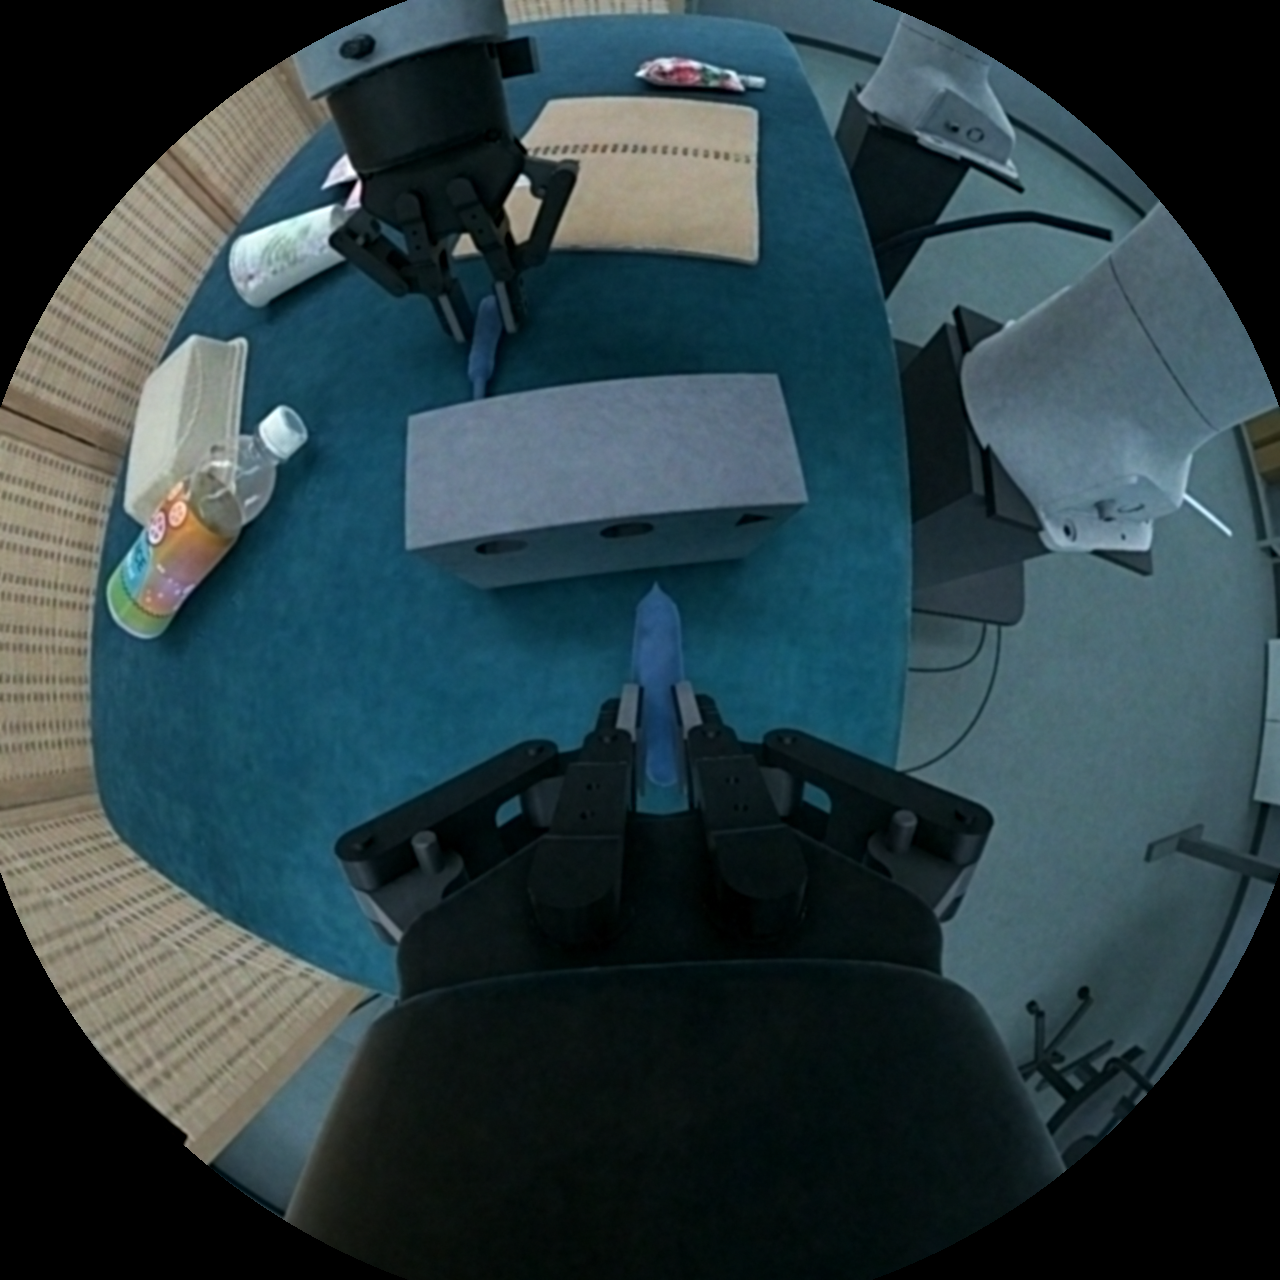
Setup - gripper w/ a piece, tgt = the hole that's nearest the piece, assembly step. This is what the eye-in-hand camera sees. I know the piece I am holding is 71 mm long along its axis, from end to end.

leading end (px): x=655, y=580
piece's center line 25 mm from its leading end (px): x=657, y=655
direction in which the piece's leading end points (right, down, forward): [-0.02, -1.00, -0.08]
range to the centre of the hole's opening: 16.0 cm
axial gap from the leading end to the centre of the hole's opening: 18 mm
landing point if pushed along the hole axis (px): x=648, y=528
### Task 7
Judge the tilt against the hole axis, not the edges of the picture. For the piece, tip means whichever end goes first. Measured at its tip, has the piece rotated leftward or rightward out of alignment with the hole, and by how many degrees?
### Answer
Rightward, 6.0°
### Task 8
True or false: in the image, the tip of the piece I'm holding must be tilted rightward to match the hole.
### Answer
False
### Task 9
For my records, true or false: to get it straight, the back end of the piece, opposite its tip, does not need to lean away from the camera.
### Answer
True
